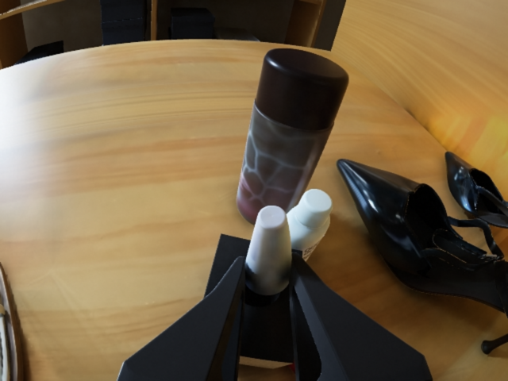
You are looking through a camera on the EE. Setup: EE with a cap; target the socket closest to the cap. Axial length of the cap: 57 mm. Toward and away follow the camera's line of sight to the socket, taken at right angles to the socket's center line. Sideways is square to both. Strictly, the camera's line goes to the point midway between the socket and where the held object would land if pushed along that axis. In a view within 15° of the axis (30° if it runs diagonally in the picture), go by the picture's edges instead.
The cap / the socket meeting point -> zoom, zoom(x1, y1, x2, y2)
zoom(160, 150, 350, 340)
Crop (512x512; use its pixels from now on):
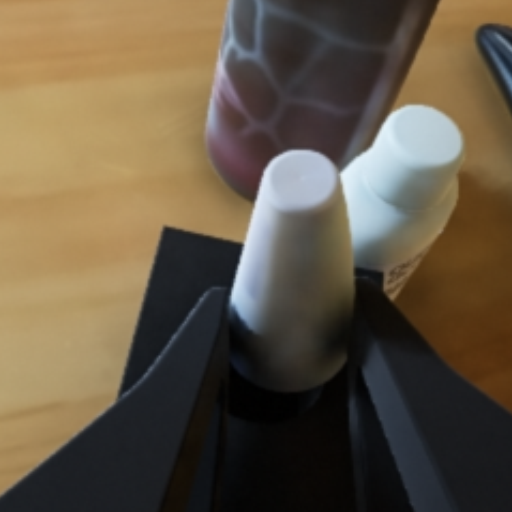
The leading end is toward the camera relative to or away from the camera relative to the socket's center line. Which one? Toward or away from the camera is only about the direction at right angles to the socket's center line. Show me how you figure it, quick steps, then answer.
Leading end at (287, 336), socket at (261, 365)
Gap along the axis ≈ 3.6 mm
Pushed straight in, it lands at (283, 343)
Its miss has a component of 28.8 px away from the camera
Scale that way ≈ 4.83 px/mm
Offset = 28.8 / 4.83 = 6.0 mm
Answer: Away
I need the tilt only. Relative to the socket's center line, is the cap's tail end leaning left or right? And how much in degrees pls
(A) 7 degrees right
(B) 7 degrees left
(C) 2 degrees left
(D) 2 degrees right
B
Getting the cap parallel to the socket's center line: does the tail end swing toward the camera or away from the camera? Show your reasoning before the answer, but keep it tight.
Leading end at (287, 336)
50 mm back along its center line: (299, 206)
If it were straight, that would be at (368, 173)
The difference has a component of 53.1 px toward the camera
At about 6.33 px/mm, that's 53.1 / 6.33 = 8.4 mm
Its tail end leans asin(8.4 / 50) = 10° that way, so its leading end points away from the camera
Answer: Away
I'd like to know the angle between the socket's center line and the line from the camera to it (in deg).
24
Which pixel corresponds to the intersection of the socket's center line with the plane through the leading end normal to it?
(265, 358)
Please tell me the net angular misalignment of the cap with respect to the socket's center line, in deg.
12
